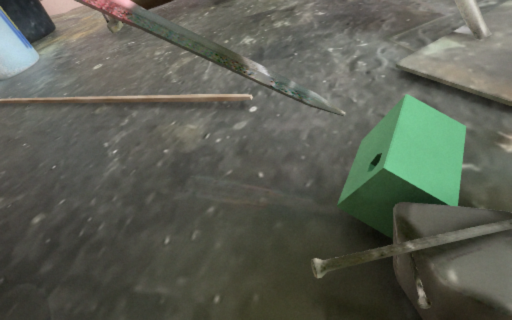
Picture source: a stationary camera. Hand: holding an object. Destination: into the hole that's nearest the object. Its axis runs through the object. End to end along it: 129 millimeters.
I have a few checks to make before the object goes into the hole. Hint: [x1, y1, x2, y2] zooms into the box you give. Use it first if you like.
[230, 20, 450, 240]
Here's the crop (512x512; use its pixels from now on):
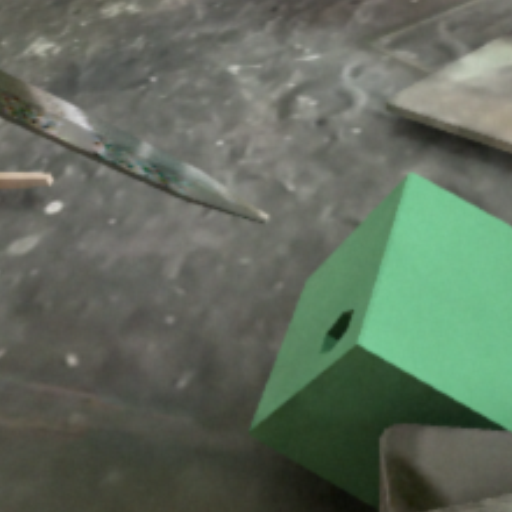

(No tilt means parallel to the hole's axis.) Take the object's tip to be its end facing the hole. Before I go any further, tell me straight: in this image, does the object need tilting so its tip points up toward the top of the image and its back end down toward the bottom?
No

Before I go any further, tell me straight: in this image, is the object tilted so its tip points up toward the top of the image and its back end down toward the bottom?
Yes

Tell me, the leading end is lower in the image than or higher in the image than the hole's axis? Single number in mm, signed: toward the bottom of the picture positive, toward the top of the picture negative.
-9

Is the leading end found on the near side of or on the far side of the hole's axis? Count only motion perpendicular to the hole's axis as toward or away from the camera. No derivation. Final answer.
far side

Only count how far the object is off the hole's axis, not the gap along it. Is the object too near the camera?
No

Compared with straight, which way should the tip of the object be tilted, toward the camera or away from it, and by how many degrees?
Toward the camera, 4.0°

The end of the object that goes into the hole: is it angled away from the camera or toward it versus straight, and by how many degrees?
Away from the camera, 4.0°

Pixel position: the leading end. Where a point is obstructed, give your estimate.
[266, 220]

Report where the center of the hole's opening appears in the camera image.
[336, 331]

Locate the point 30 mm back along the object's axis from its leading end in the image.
[80, 133]

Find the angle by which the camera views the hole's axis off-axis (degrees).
74.6 degrees

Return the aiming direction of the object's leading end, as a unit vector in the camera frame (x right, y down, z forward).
[0.91, 0.43, -0.01]

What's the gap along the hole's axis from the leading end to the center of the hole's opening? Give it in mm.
16 mm

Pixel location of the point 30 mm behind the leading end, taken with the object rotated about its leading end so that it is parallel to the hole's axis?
[88, 120]

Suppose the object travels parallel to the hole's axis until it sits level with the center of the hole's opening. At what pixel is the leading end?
[366, 276]

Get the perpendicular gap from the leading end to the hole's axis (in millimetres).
9 mm
